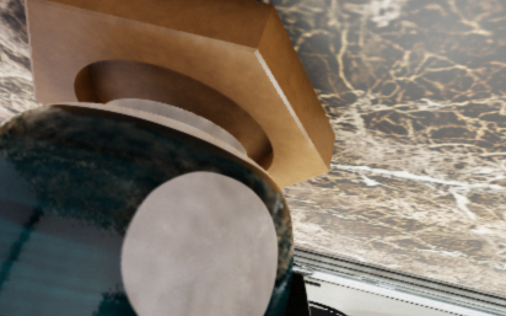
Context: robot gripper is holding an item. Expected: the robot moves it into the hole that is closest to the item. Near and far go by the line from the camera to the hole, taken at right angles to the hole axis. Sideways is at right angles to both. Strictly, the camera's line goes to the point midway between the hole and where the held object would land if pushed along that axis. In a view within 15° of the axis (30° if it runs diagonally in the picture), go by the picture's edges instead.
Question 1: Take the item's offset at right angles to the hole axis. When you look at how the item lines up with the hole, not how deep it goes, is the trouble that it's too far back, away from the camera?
No
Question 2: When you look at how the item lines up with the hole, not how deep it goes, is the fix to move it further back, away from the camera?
Yes
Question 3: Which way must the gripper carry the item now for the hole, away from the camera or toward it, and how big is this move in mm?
Away from the camera, 5 mm.
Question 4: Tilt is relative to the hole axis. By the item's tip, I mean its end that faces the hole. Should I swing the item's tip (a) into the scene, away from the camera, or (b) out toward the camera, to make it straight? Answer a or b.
a
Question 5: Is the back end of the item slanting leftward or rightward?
It slants rightward.
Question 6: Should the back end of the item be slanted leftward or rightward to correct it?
It should be slanted leftward.
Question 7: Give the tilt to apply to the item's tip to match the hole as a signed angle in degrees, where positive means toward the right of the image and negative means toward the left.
+3.4°
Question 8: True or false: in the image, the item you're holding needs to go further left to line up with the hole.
True
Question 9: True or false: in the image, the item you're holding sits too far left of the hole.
False
